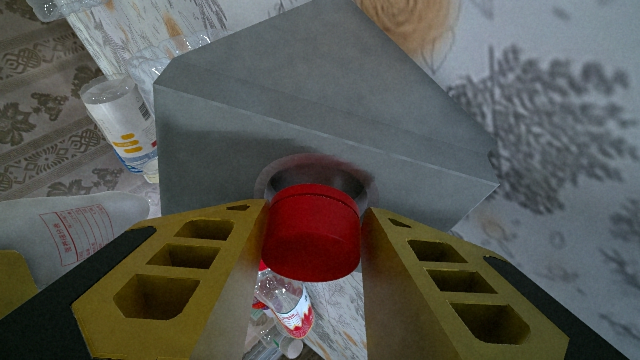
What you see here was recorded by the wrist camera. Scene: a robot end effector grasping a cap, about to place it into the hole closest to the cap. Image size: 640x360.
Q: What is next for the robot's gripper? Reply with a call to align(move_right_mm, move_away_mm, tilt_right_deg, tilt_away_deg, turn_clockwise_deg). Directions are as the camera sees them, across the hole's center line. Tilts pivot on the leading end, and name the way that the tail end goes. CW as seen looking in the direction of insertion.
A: align(0.2, -0.1, 0, 0, 0)
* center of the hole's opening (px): [315, 200]
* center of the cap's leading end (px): [313, 214]
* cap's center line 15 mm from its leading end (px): [309, 255]
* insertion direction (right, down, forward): [0.05, -0.72, 0.69]
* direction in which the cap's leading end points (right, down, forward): [0.06, -0.73, 0.68]
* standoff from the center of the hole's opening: 5.7 mm
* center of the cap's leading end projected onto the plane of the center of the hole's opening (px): [314, 200]
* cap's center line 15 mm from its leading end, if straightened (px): [309, 255]
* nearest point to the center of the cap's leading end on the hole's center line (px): [314, 214]
